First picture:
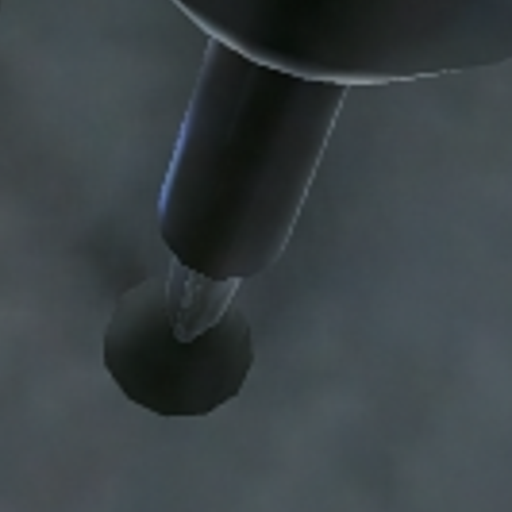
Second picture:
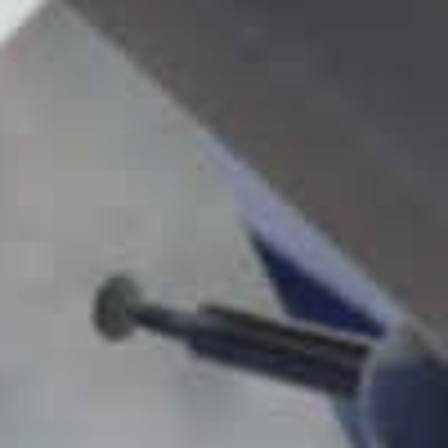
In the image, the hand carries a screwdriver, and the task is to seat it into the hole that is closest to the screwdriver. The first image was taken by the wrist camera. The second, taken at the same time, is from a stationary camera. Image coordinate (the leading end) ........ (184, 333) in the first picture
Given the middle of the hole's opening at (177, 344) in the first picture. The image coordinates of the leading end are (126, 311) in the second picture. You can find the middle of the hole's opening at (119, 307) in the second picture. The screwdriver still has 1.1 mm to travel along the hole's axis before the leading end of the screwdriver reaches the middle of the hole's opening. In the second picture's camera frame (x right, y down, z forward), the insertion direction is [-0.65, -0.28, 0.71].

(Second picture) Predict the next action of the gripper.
It's lined up and straight, so slide it straight in.
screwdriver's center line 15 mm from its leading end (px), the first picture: (247, 155)
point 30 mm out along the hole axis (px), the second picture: (384, 374)
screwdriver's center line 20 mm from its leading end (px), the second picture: (299, 355)
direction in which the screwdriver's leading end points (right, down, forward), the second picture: [-0.66, -0.29, 0.70]
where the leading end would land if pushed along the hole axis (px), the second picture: (118, 309)
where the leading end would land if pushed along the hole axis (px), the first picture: (179, 343)
